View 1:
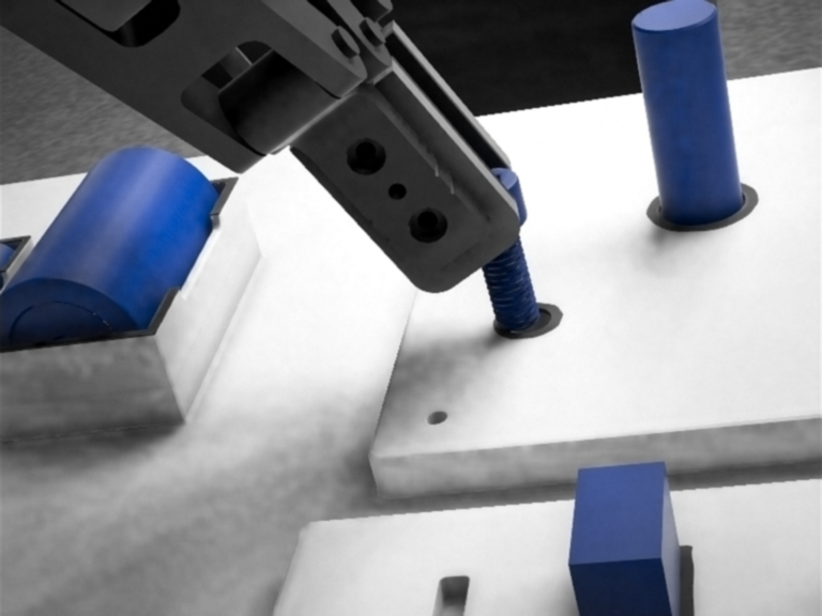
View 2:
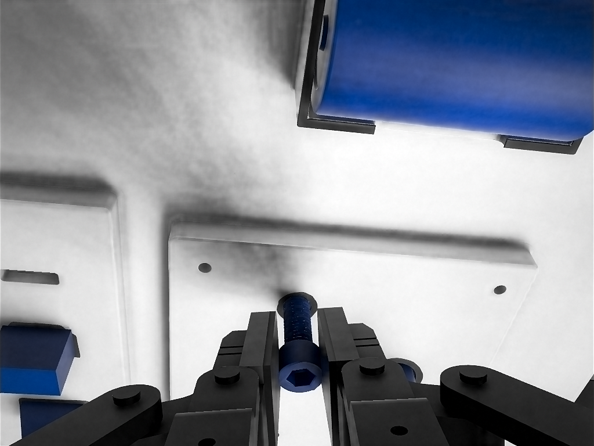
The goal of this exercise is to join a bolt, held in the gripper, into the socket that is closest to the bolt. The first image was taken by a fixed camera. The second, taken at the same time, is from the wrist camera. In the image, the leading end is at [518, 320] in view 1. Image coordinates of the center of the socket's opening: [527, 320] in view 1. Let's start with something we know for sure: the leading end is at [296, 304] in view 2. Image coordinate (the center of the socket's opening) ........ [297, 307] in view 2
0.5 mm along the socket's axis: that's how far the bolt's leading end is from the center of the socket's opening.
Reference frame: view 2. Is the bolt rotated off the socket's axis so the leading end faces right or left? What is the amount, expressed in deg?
Left, 1 degree

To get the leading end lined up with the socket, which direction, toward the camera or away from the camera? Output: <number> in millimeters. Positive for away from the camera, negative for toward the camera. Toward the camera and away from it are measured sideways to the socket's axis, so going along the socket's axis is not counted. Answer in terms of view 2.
1.6

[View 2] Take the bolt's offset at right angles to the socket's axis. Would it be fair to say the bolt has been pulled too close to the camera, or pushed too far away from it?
pulled

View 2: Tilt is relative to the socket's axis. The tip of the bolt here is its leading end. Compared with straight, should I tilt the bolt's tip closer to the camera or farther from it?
Closer to the camera.

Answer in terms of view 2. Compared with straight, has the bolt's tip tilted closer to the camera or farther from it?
Farther from the camera.
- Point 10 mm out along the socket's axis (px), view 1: [517, 273]
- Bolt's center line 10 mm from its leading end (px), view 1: [506, 274]
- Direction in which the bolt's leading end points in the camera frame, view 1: [0.26, 0.85, 0.46]
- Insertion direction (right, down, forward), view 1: [0.22, 0.85, 0.48]
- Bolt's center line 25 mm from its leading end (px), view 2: [300, 368]
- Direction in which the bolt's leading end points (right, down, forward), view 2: [-0.04, -0.57, 0.82]
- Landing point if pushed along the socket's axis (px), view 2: [296, 303]
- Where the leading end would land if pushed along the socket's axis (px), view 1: [519, 322]

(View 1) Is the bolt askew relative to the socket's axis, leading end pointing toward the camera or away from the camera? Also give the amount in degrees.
Toward, 1 degree

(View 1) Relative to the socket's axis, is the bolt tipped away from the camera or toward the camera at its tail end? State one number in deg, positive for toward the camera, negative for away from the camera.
-1
